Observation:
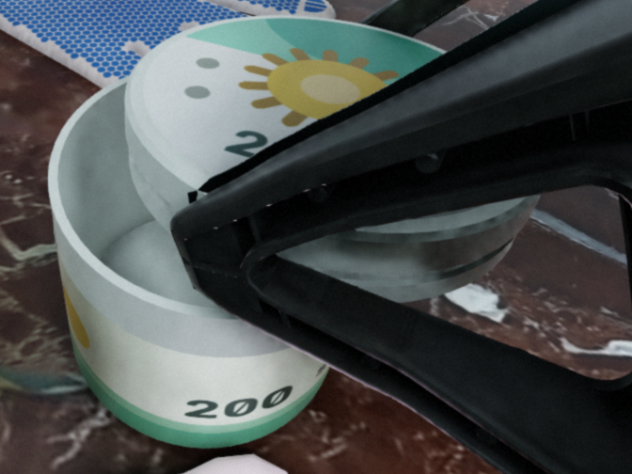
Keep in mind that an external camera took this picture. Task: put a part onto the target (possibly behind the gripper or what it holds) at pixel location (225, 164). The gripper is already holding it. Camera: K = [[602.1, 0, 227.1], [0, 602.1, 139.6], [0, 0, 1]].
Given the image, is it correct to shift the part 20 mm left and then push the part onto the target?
Not yet. Tilt the part's back end 3° right and 9° to the near side, pivoting on its bottom. Then make that move, and slide it straight on.
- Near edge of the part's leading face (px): [304, 297]
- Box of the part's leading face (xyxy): [129, 67, 519, 303]
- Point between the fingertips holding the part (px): [301, 128]
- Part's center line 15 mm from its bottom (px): [333, 94]
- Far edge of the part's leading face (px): [329, 71]
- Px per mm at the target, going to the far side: 3.2
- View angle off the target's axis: 44°
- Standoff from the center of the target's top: 8 mm
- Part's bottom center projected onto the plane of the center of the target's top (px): [312, 181]
